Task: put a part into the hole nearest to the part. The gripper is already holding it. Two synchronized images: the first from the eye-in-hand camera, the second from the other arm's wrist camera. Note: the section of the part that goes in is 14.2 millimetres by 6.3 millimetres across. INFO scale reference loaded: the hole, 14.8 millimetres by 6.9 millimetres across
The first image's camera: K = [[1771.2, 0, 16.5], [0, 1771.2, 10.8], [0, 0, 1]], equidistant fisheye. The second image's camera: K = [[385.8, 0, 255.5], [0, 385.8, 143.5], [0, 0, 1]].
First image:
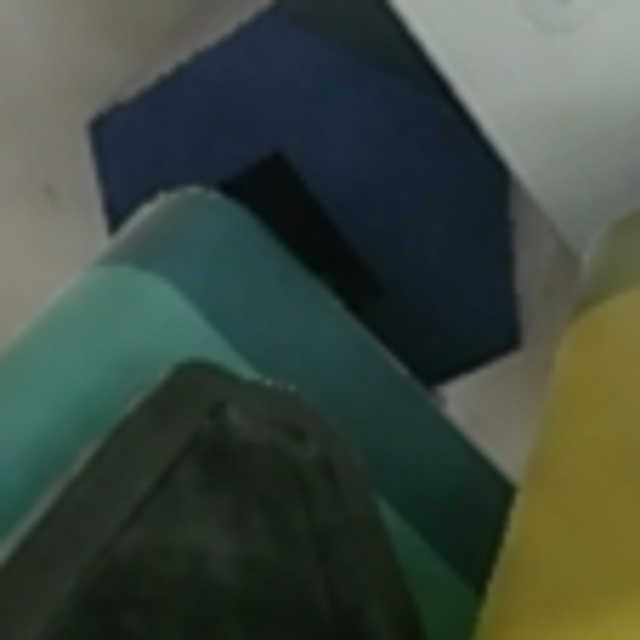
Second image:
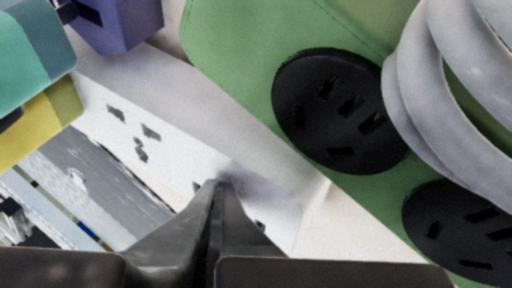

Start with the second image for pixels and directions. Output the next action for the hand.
Swing the part's rear end 5.3° further from the camera, pivoting on its leading end. Turn it 11.7° clockwise, as seen from its rear end. Shift the part 5.5 mm toward the bottom of the picture and 8.6 mm nearer to the camera. Then push it straight in.
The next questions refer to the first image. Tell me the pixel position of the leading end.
[371, 344]
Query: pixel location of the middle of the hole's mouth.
[300, 240]
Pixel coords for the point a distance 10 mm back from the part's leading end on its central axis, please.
[327, 408]
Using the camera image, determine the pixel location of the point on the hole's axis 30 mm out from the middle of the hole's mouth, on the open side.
[172, 460]
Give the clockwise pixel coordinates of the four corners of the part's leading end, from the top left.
[289, 300], [330, 264], [453, 389], [409, 422]
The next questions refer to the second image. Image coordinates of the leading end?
[64, 5]
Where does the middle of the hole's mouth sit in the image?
[86, 12]
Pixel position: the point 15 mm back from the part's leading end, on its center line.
[32, 23]
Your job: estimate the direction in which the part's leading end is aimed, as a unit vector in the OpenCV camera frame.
[0.46, -0.64, 0.61]
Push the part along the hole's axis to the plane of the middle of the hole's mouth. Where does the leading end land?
[68, 4]
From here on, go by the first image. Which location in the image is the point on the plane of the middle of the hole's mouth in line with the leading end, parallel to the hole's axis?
[375, 335]
